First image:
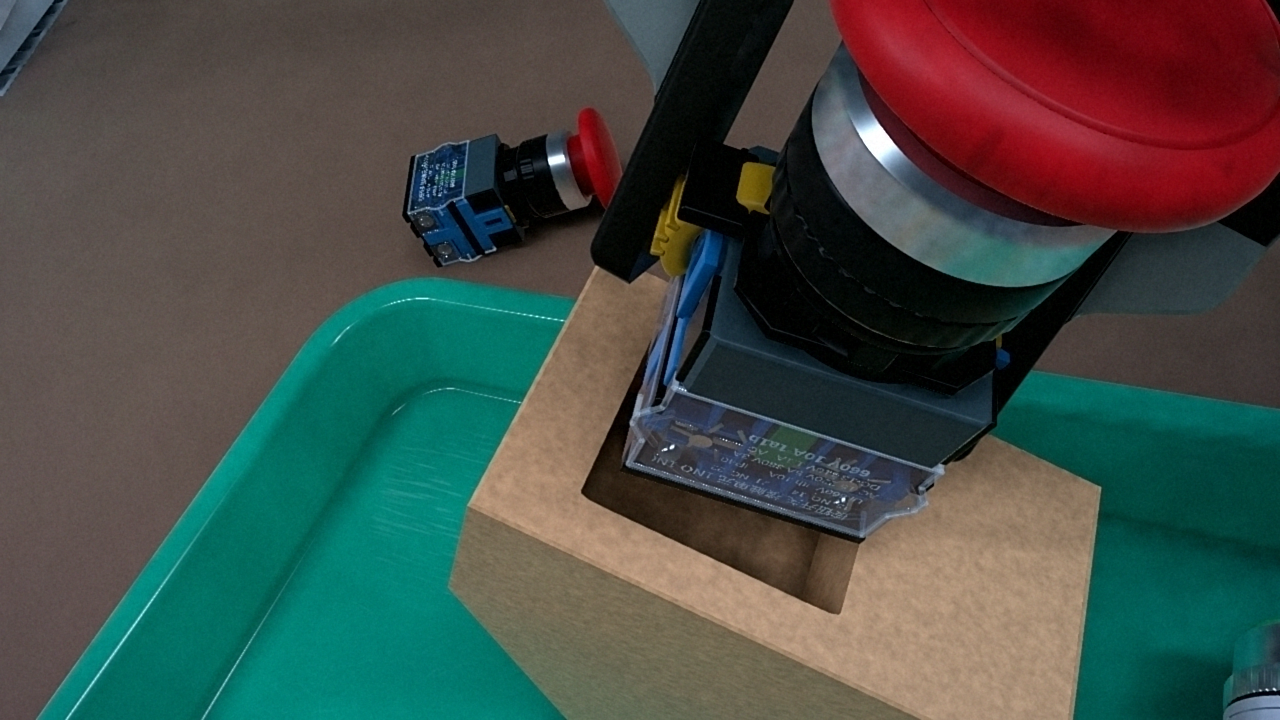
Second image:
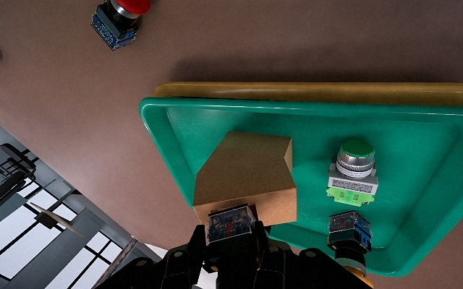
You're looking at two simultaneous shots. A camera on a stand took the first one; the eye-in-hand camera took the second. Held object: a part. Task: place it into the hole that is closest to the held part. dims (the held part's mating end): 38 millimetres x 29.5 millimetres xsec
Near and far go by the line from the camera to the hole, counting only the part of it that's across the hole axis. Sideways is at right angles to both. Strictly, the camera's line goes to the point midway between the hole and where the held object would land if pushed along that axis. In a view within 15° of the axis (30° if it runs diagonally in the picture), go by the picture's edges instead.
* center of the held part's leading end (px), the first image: [755, 418]
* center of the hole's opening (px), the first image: [742, 464]
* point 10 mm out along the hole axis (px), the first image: [766, 435]
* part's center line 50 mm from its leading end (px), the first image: [924, 200]
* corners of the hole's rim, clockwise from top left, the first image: [656, 327], [888, 436], [839, 618], [578, 495]
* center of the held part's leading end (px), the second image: [233, 217]
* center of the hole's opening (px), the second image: [235, 216]
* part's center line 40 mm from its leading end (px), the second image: [237, 268]
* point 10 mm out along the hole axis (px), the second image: [236, 227]
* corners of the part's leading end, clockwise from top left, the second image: [208, 213], [247, 202], [257, 221], [221, 231]
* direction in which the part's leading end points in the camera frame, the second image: [-0.06, -0.58, 0.81]
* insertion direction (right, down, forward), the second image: [-0.06, -0.58, 0.81]
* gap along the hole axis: 4 mm
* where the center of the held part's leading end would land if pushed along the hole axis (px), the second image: [233, 213]
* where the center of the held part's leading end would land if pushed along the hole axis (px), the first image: [746, 430]
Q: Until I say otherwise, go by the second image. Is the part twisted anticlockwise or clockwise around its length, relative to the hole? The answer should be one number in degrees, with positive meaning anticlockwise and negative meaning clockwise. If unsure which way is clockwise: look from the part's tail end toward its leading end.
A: +9
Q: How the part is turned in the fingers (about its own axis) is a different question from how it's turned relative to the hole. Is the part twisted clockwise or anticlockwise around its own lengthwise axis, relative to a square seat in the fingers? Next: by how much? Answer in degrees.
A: anticlockwise, 16°
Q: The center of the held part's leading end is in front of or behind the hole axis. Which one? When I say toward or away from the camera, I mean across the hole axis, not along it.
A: in front
